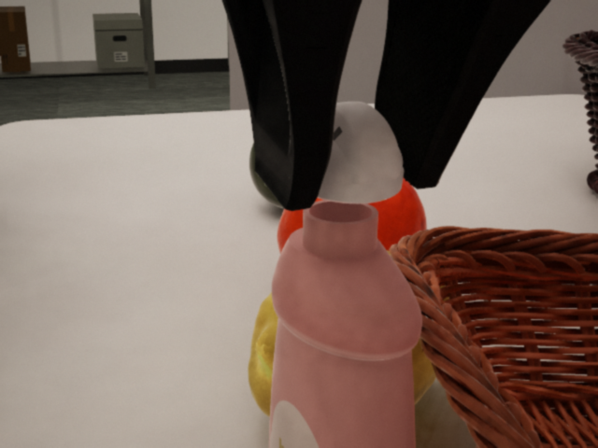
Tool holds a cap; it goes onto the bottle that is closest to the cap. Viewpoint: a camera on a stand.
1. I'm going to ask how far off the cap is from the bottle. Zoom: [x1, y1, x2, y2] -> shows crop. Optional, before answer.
[250, 60, 430, 240]
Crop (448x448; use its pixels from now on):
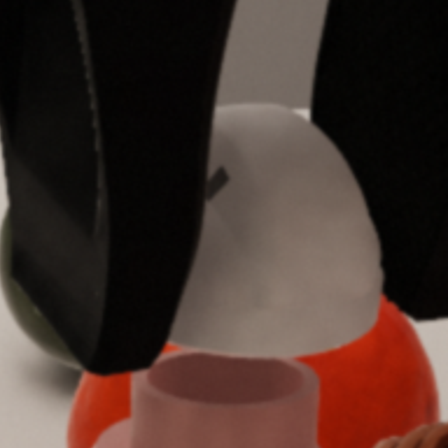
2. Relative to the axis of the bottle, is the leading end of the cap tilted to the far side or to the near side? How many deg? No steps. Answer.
far side, 5°
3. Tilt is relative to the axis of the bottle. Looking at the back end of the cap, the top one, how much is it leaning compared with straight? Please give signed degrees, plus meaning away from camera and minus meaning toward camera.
-5°
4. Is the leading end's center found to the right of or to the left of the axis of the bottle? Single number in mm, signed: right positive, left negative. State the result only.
1
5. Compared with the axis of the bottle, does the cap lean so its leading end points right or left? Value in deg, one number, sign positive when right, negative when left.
-5
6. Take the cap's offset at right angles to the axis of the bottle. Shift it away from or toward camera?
Away
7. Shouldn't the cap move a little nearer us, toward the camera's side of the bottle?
No
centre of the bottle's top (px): (225, 376)
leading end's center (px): (233, 303)
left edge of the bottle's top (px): (130, 374)
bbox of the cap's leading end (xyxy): [89, 250, 376, 362]
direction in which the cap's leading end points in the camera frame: [-0.08, 0.90, 0.43]
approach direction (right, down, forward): [-0.01, 0.94, 0.35]
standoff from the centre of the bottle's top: 9 mm
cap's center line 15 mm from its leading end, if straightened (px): (237, 154)
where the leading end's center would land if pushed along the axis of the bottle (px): (230, 389)
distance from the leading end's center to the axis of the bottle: 4 mm
